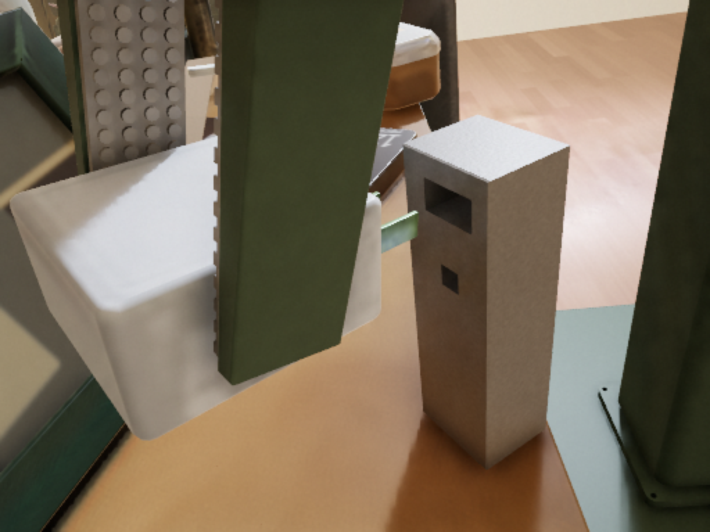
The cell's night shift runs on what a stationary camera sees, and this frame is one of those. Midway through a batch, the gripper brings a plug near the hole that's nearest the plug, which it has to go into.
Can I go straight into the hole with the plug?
No. Swing the plug's rear end 8° away from the camera, pivoting on its leading end. Twist it 3° counterclockwise, as seen from its rear end. Shift the plug 3.1 mm down in the image and 1.6 mm toward the camera. Then push it straight in.
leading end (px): [397, 213]
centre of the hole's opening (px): [447, 205]
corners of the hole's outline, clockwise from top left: [423, 177], [471, 200], [472, 235], [425, 209]
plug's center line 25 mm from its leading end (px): [310, 251]
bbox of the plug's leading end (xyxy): [376, 190, 419, 236]
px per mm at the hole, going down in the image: 4.2
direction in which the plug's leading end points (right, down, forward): [0.77, -0.37, 0.52]
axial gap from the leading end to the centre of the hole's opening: 12.5 mm
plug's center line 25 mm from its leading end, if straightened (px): [304, 254]
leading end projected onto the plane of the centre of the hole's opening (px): [438, 195]
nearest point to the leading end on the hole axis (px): [405, 224]
